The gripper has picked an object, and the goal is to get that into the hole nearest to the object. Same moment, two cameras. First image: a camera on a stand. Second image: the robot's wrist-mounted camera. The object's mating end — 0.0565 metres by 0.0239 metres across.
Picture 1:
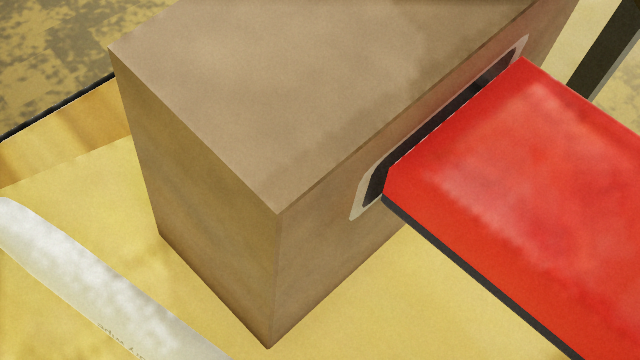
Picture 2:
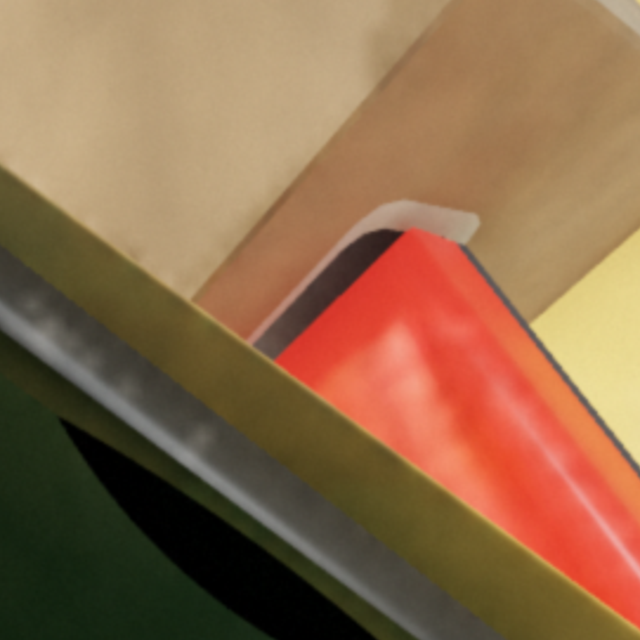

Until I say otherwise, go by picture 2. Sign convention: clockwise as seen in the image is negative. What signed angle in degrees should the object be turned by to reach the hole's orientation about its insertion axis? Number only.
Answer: 3

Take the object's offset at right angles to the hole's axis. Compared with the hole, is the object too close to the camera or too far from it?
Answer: Too close

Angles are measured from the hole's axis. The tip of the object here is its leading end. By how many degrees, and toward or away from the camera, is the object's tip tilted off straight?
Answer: 4 degrees, away from the camera.

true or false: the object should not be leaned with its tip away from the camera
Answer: true

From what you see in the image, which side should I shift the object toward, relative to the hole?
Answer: The left

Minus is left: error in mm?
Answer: 3.2 mm

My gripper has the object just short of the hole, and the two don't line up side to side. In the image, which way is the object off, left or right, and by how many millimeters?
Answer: Right, 3.2 mm
